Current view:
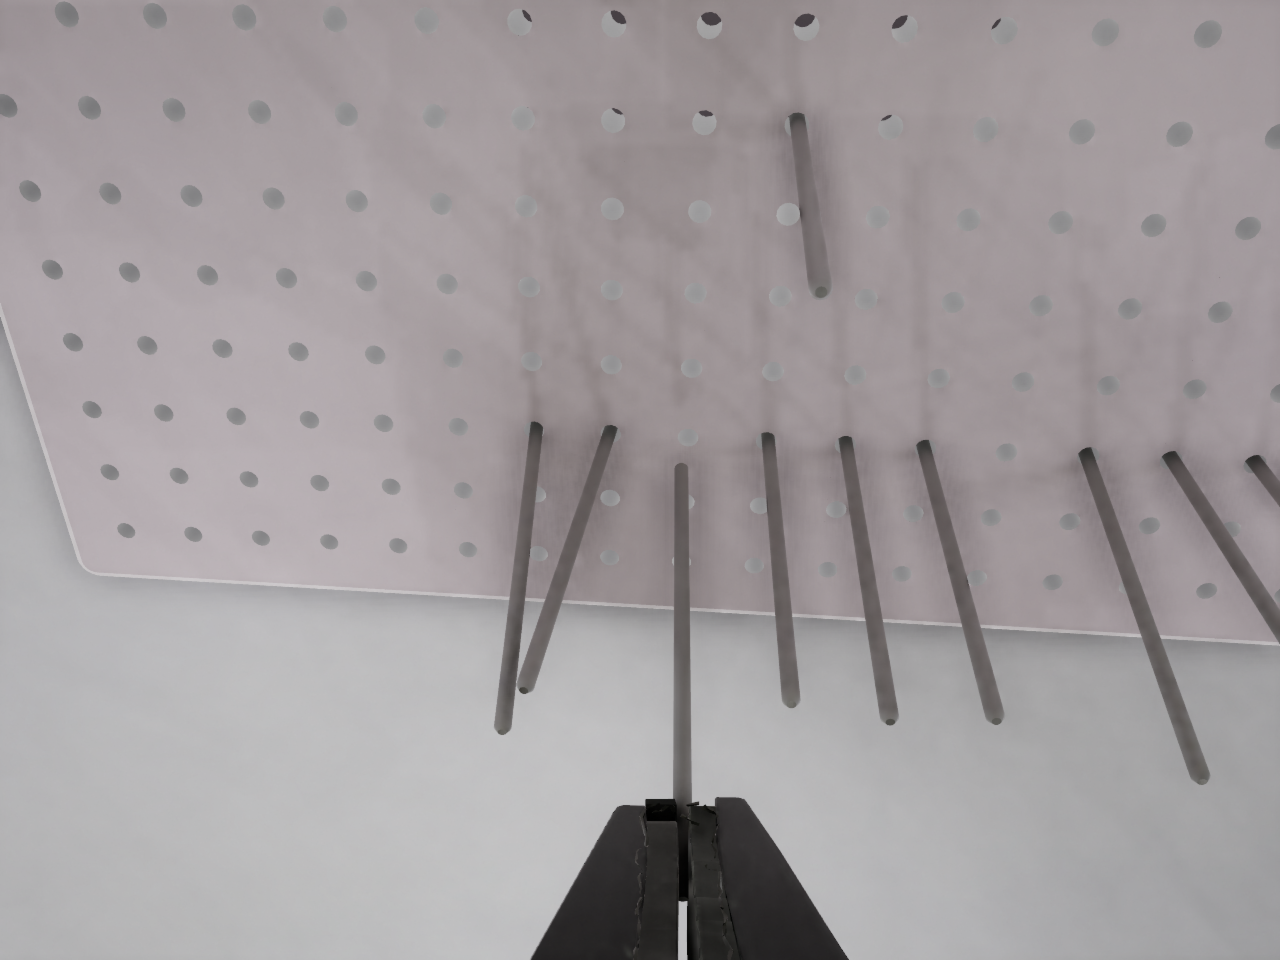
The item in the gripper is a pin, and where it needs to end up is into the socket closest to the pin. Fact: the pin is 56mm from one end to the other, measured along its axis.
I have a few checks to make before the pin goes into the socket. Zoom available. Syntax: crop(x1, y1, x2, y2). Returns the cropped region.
crop(530, 380, 820, 670)
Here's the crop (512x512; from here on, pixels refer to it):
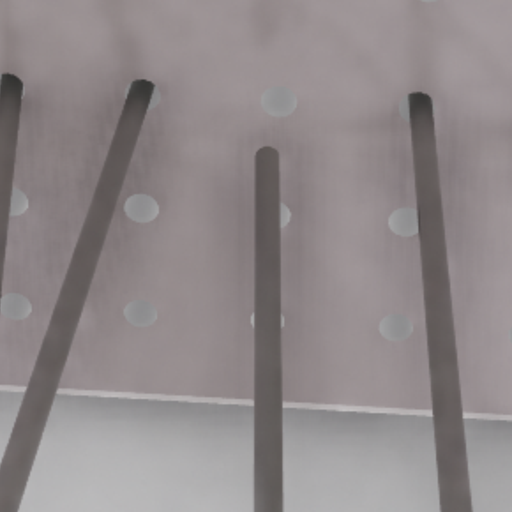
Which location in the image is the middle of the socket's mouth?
[279, 101]
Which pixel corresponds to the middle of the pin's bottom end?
[267, 150]
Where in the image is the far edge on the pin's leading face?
[266, 160]
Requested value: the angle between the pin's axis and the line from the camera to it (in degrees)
40
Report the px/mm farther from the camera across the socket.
12.1
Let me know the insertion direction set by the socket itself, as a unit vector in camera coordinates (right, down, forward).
[0.09, -0.53, 0.85]
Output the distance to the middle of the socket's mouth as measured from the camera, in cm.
13.6 cm
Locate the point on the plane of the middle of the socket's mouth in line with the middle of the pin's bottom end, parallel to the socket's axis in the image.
[272, 101]
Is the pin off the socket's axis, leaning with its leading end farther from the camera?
No
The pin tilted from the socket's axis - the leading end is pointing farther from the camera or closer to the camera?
Closer
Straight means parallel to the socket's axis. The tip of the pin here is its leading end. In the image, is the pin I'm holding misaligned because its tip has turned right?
No
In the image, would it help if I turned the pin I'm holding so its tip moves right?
Yes
